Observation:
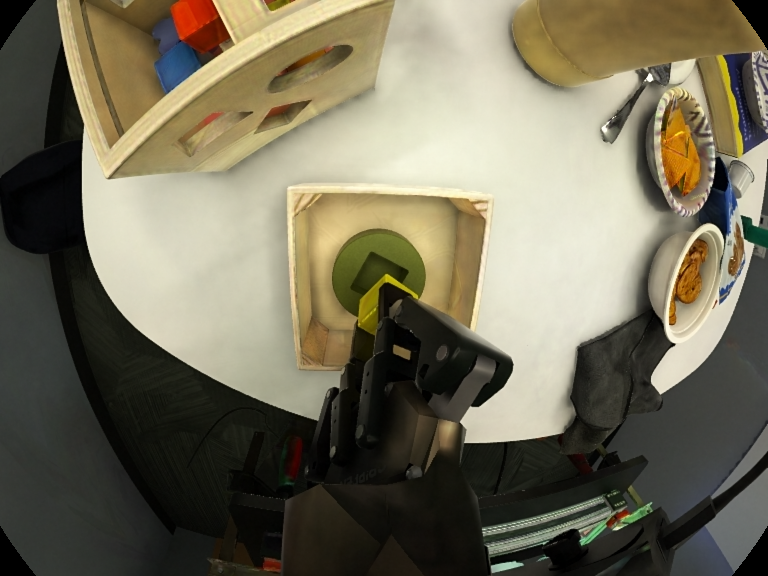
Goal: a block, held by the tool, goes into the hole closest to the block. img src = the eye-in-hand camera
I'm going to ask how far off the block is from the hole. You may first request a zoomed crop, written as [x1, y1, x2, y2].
[300, 220, 440, 360]
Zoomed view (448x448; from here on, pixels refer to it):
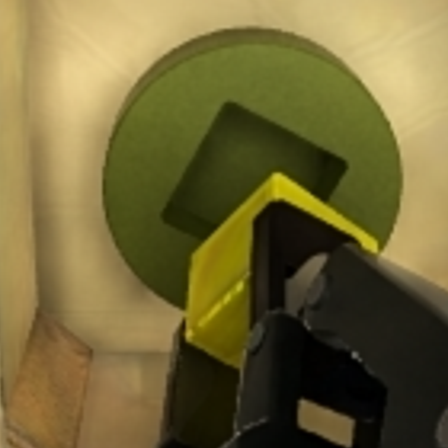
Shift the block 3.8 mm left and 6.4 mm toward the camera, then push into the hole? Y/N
No. Swing the block's back end 7° right and 13° toward the camera, pivoting on its leading end. Turn it 10° counterclockwise, as seen from its back end. Then make that move, and guide it straight in.
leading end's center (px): (284, 248)
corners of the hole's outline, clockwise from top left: (226, 97), (350, 163), (279, 279), (157, 219)
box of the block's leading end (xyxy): [188, 167, 379, 320]
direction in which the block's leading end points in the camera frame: [-0.01, -0.58, 0.82]
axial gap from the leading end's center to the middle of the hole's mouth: 23.3 mm
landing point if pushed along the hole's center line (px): (274, 211)
